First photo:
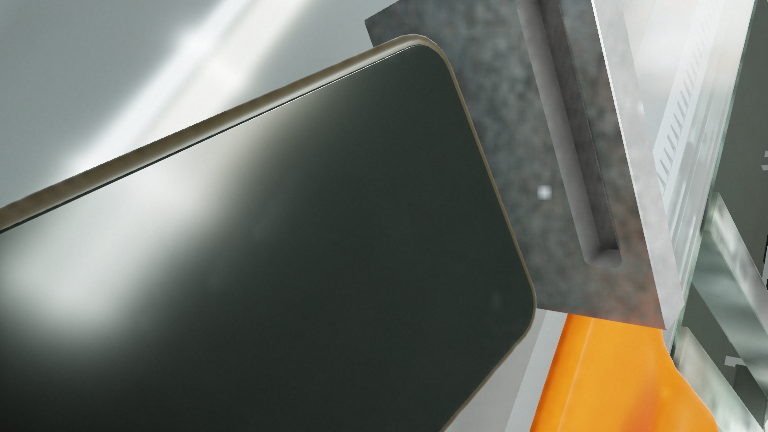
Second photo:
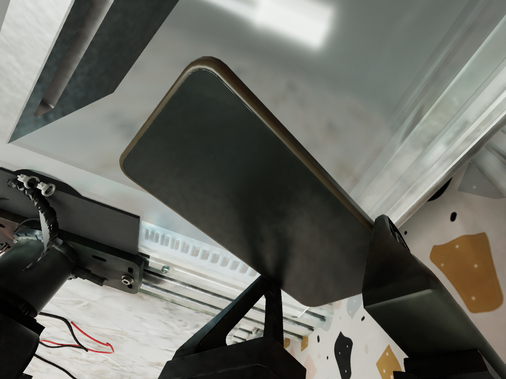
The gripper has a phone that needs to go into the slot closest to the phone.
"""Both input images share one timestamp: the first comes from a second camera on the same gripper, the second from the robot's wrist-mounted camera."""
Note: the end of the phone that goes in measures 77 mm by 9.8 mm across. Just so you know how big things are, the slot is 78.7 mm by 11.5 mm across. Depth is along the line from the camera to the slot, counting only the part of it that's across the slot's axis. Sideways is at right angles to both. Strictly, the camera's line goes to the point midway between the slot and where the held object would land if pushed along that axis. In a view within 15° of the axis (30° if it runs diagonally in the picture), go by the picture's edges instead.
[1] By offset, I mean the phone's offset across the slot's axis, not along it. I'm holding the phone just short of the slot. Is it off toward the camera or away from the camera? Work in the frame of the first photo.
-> It's off away from the camera.
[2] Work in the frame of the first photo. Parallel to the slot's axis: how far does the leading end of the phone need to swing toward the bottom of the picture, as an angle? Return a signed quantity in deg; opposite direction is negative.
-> +2
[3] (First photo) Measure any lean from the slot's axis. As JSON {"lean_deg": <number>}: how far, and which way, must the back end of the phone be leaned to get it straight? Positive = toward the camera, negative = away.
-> {"lean_deg": 2}
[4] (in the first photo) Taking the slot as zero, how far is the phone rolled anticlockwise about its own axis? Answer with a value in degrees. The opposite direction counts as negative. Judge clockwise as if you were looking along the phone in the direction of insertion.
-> +1
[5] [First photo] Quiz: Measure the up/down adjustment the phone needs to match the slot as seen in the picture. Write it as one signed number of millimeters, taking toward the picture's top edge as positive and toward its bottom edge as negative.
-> -4 mm
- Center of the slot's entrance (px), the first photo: (571, 141)
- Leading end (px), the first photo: (483, 184)
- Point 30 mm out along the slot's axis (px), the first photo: (511, 186)
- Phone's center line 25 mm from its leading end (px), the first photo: (415, 237)
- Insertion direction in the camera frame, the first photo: [0.70, -0.44, 0.56]
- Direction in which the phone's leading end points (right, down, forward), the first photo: [0.70, -0.49, 0.53]
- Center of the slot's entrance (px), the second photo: (77, 49)
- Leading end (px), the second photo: (152, 113)
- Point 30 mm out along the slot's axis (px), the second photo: (143, 111)
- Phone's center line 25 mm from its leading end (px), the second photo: (196, 152)
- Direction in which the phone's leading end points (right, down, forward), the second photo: [-0.70, -0.62, -0.34]
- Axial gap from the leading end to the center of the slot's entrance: 32 mm
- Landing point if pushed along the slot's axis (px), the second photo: (85, 50)
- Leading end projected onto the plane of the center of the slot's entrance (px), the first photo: (551, 138)
